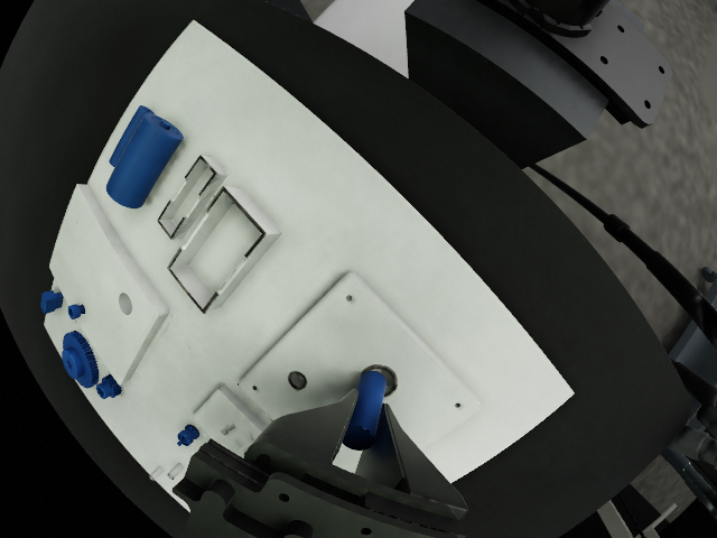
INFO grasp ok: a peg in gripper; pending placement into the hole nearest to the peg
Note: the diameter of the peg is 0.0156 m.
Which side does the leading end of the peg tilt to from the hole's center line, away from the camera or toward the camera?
toward

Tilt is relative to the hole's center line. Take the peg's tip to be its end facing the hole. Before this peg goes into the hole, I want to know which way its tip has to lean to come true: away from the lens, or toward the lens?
Away from the lens
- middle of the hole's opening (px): [378, 382]
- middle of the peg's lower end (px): [372, 381]
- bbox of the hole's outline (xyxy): [363, 368, 393, 394]
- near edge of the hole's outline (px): [381, 369]
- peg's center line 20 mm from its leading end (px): [367, 401]
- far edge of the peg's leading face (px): [370, 392]
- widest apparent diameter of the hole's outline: 30 px
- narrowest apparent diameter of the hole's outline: 26 px
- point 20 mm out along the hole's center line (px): [374, 400]
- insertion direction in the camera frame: [0.17, -0.15, 0.98]
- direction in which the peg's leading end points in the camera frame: [0.18, -0.21, 0.96]
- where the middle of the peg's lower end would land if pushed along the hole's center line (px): [373, 380]
